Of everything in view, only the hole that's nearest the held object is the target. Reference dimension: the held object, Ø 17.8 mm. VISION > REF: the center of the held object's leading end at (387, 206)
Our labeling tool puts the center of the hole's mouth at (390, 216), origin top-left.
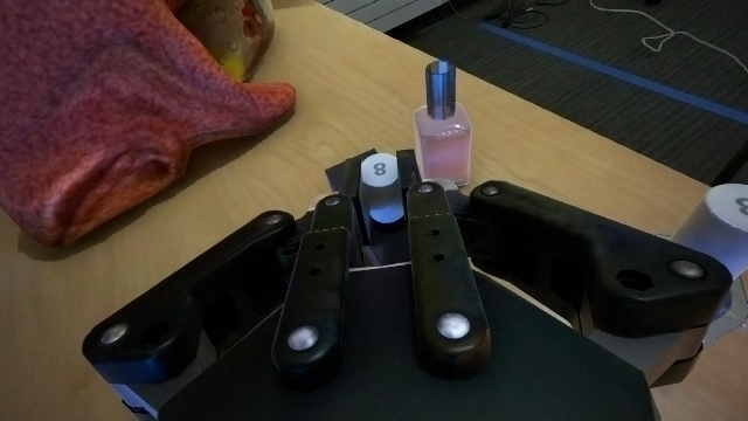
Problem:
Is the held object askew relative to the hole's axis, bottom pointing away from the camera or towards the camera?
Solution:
Away
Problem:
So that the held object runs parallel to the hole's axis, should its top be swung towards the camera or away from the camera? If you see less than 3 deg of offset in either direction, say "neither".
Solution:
Away
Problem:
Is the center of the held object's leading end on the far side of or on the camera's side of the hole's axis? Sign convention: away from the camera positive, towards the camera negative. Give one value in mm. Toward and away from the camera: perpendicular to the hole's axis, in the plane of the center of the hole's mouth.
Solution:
3.4
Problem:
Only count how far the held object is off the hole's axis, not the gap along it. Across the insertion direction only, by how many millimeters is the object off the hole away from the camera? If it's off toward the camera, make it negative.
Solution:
+3.4 mm
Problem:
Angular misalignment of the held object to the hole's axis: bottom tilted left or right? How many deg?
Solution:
0 deg
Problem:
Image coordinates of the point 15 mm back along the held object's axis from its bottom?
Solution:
(383, 187)
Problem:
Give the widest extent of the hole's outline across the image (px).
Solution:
42
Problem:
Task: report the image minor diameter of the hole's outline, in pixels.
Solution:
32
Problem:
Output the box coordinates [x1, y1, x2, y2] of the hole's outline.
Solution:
[369, 201, 411, 233]
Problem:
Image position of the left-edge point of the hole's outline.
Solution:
(370, 220)
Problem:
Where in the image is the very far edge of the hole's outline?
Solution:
(387, 201)
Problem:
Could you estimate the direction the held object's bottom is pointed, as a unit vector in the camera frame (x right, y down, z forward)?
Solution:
[0.14, 0.52, 0.84]
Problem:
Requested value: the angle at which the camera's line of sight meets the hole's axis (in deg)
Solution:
40
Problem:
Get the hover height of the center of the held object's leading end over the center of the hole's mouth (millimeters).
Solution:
3.5
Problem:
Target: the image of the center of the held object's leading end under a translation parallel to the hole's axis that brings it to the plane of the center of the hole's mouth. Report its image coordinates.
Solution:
(388, 211)
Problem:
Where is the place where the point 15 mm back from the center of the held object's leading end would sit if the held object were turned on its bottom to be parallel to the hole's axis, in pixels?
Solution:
(382, 183)
